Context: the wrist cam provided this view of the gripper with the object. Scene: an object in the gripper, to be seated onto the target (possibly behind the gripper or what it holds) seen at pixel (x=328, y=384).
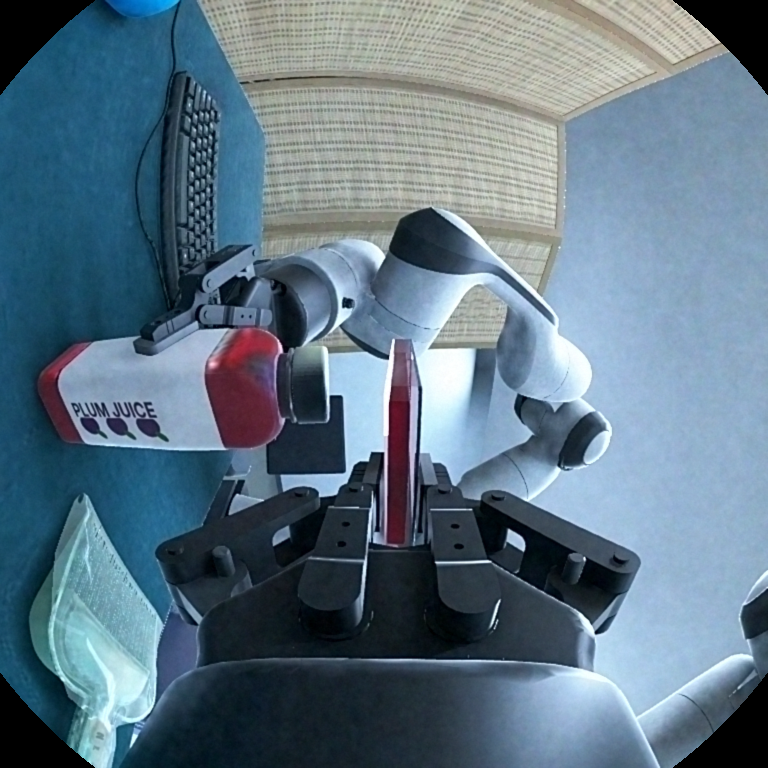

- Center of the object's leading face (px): (389, 427)
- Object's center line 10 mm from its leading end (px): (407, 428)
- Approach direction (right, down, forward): [-0.99, 0.02, -0.14]
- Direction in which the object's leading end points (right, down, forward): [-1.00, -0.02, 0.05]
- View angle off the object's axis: 88°
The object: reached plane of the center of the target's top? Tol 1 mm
No
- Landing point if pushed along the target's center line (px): (329, 430)
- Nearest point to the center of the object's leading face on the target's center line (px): (389, 383)
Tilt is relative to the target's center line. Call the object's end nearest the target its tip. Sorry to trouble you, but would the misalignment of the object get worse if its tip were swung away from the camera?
Yes
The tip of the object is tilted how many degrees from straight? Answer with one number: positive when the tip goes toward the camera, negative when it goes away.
-11°
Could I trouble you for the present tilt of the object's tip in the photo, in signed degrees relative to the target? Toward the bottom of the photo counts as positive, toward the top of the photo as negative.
-3°
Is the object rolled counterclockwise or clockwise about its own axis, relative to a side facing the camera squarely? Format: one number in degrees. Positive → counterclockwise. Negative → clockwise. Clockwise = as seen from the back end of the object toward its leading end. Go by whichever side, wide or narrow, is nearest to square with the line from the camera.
23
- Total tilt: 11°
